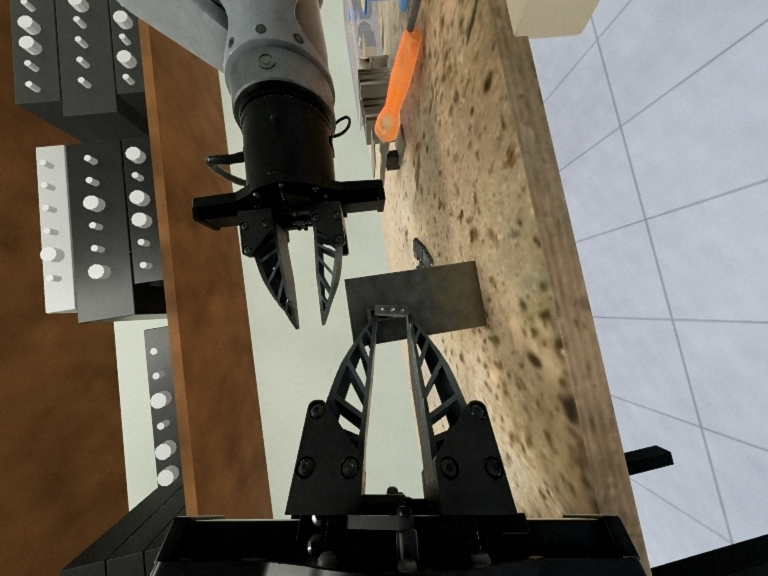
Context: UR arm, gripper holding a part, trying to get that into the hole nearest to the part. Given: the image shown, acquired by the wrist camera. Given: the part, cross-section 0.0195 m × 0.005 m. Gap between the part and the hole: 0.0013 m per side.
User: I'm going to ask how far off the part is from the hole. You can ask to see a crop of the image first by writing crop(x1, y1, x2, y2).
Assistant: crop(330, 280, 430, 380)
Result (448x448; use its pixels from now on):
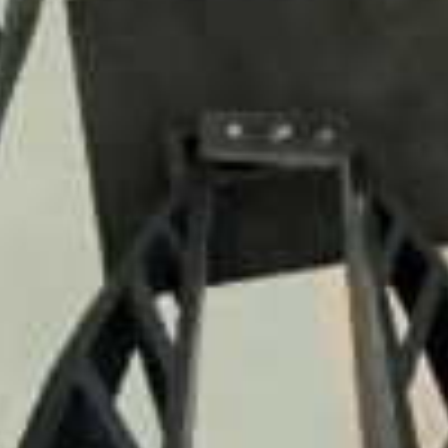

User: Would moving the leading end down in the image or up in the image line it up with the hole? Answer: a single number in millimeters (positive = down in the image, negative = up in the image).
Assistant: 1

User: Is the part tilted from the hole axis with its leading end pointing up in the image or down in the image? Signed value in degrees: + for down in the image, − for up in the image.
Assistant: 5

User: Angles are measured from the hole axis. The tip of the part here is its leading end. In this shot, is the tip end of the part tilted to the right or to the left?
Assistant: It's tilted to the right.

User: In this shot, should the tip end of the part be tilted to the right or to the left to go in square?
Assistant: It should be tilted to the left.

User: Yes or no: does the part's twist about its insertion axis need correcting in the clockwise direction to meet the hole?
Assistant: No

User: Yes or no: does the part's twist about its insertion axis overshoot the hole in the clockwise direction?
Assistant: Yes

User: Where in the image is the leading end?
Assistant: [271, 146]

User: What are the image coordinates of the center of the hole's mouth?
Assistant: [254, 148]

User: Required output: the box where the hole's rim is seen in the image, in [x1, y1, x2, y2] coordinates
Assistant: [182, 114, 326, 183]

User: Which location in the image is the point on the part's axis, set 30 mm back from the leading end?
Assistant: [279, 129]

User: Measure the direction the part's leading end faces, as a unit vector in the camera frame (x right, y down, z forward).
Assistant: [-0.01, 0.17, 0.99]

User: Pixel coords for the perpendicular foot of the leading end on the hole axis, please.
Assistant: [259, 150]

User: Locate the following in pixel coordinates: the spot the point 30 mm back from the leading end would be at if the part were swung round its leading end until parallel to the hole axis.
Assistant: [295, 151]

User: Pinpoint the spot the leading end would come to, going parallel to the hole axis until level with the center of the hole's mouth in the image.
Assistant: [265, 145]
